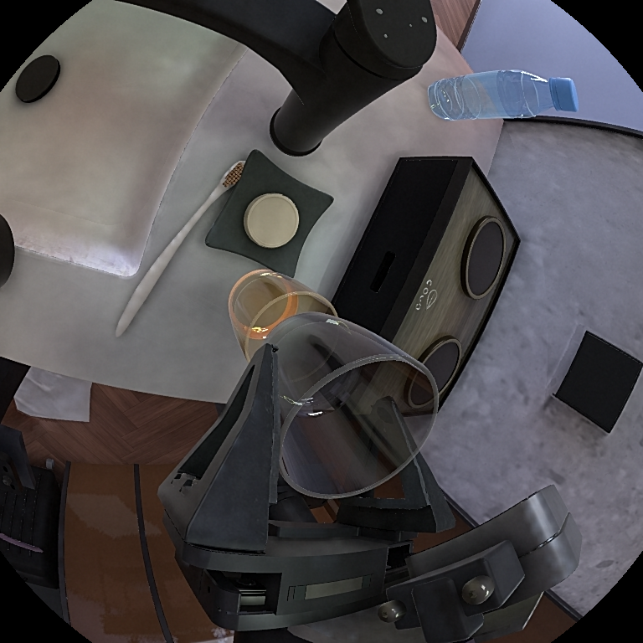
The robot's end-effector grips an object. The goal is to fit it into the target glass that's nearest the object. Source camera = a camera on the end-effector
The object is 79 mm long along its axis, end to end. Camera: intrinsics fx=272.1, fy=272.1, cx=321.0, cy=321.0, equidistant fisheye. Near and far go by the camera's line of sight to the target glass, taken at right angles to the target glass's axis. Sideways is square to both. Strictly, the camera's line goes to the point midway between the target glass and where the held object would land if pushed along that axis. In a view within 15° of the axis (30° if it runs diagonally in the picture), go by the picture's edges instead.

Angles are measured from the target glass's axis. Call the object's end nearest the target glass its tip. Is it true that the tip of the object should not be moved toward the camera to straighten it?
No
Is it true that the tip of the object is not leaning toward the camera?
Yes
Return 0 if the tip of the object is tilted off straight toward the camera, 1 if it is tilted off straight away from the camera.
1
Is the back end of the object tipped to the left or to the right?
left
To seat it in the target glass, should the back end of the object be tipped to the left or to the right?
right
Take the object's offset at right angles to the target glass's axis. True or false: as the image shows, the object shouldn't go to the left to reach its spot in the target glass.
True
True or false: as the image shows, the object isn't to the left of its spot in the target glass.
False
